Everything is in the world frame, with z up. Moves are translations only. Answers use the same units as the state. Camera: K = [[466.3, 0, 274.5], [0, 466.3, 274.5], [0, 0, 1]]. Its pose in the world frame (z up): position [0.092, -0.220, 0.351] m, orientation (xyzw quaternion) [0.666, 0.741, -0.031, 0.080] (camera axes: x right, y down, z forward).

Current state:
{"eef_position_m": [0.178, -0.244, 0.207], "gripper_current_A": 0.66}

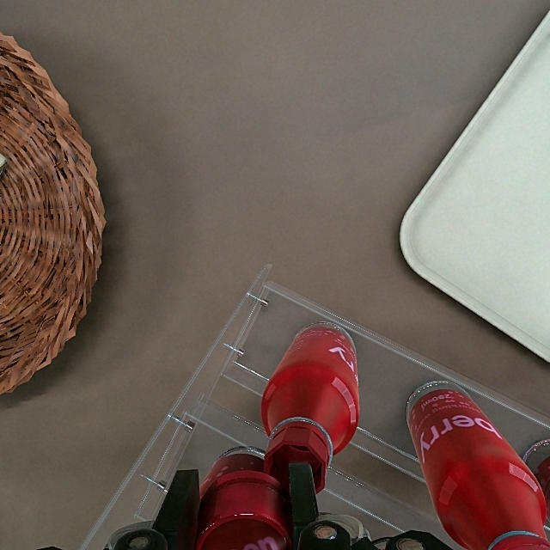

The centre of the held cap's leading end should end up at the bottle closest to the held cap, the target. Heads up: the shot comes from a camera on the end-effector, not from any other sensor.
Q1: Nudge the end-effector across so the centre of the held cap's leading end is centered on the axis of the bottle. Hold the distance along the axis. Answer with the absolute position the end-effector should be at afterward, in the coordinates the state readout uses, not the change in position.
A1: [0.176, -0.232, 0.207]
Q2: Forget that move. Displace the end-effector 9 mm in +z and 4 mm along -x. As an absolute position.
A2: [0.174, -0.244, 0.216]
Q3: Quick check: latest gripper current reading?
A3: 0.66 A
